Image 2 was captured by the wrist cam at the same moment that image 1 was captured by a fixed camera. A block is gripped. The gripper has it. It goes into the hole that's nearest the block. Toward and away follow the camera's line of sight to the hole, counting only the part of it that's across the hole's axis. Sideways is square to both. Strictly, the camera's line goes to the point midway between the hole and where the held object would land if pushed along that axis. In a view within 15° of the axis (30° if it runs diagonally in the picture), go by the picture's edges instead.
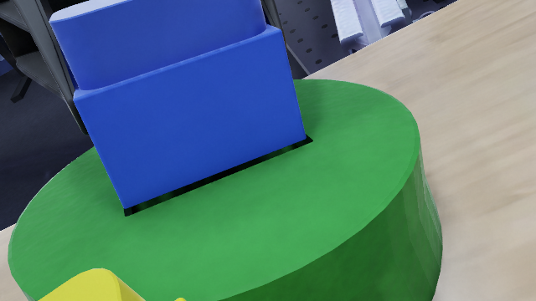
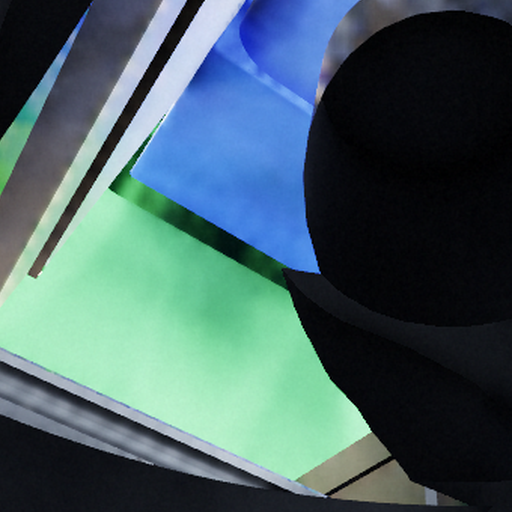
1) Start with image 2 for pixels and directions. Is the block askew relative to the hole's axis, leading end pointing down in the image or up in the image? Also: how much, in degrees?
Down, 1 degree
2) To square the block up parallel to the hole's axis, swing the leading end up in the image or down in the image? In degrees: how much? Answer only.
Up, 1 degree
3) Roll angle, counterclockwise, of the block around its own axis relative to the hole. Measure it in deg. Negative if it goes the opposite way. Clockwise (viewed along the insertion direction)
0
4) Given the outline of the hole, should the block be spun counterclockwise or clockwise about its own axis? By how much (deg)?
0 degrees
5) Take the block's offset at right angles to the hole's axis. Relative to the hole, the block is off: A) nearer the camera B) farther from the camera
B
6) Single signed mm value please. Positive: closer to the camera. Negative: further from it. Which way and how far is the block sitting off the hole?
-2
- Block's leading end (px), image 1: (208, 154)
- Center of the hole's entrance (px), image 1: (211, 158)
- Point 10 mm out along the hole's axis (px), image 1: (202, 133)
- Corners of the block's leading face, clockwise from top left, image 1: (118, 168), (275, 110), (307, 138), (124, 210)
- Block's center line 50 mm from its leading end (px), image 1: (160, 14)
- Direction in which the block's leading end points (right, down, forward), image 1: [0.24, 0.85, 0.46]
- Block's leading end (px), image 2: (279, 199)
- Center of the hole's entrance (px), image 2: (269, 208)
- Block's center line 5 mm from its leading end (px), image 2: (290, 188)
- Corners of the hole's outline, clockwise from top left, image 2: (171, 85), (388, 223), (371, 337), (106, 188)
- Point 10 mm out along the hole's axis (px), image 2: (292, 187)
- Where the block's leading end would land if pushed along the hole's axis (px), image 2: (273, 205)
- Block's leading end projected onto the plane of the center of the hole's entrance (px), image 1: (210, 160)
